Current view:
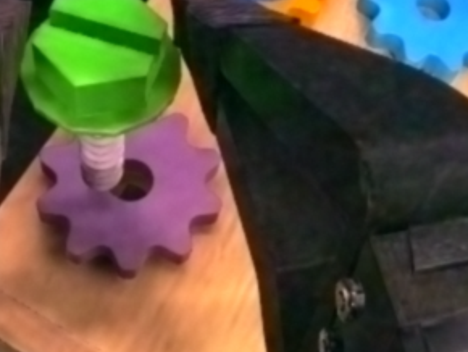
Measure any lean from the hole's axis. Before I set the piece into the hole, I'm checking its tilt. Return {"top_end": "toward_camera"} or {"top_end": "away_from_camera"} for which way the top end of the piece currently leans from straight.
{"top_end": "away_from_camera"}
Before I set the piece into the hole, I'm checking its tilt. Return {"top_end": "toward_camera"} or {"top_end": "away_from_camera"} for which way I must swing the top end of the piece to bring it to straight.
{"top_end": "toward_camera"}
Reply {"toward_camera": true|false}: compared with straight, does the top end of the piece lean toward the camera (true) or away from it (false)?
{"toward_camera": false}
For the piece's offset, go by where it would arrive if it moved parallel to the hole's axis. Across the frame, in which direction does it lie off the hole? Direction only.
left
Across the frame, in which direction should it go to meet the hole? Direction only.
right
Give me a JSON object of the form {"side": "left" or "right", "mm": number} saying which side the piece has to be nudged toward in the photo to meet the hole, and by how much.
{"side": "right", "mm": 8}
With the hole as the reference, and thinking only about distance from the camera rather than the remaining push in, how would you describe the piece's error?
Closer to the camera than the target
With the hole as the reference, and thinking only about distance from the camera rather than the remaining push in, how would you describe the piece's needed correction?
Further from the camera
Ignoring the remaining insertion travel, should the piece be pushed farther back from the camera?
Yes.
